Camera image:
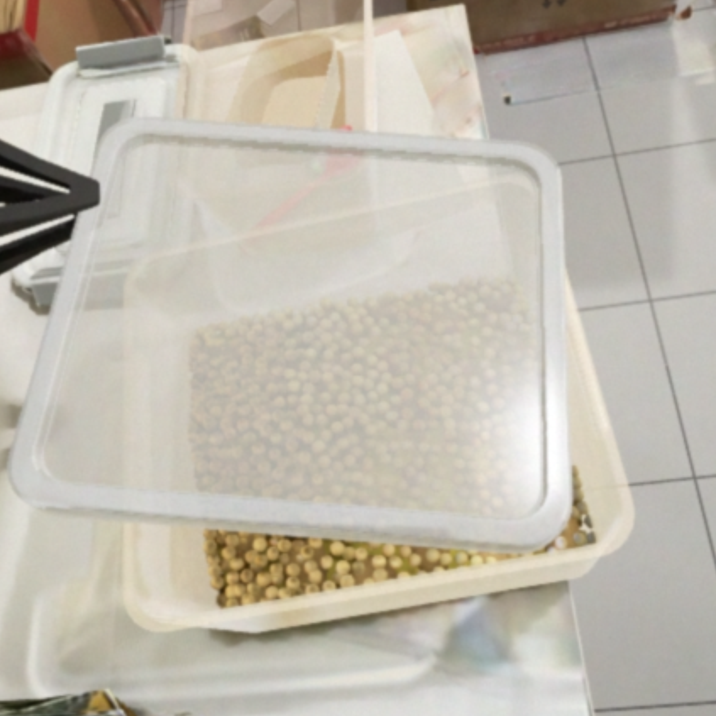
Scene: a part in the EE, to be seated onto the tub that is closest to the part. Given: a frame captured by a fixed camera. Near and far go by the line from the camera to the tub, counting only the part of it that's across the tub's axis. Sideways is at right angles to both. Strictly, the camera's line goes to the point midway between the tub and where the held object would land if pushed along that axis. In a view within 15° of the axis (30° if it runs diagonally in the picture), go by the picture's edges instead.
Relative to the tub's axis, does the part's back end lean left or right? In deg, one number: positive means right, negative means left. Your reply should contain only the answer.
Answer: 10

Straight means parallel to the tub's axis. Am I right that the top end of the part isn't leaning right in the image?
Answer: No

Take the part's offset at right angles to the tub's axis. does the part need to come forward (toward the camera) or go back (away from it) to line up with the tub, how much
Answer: forward, 29.5 mm

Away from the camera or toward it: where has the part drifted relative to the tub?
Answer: Away from it

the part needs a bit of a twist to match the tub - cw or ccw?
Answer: ccw
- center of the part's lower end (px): [311, 318]
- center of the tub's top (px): [347, 381]
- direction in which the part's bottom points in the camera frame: [-0.01, 0.45, 0.89]
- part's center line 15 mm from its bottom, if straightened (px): [304, 306]
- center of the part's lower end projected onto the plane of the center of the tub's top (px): [324, 338]
